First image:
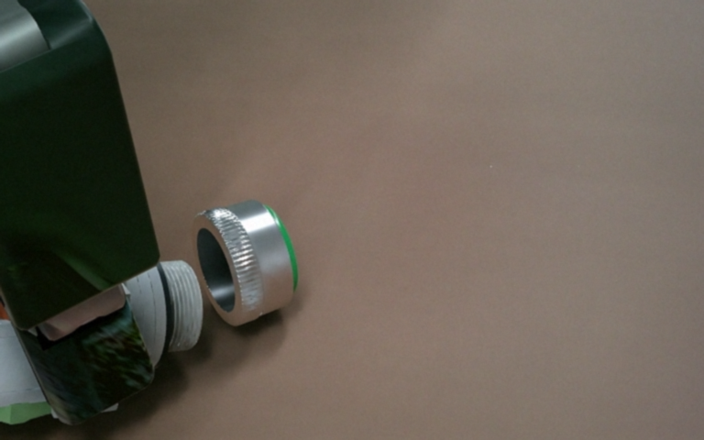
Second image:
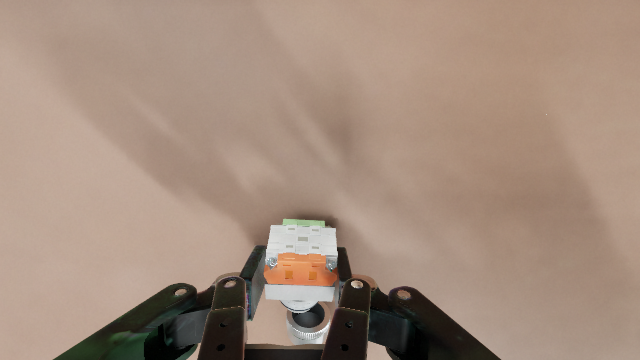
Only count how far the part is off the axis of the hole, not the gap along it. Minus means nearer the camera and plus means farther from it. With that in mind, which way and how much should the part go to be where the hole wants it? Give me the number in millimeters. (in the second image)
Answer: -2.1 mm

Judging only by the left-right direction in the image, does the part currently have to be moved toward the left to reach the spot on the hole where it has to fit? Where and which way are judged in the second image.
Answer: No

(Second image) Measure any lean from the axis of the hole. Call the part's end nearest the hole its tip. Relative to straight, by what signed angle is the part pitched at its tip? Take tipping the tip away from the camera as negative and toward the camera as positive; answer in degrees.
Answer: -15°

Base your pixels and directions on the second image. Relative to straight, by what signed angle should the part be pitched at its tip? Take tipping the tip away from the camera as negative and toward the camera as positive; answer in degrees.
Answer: +15°
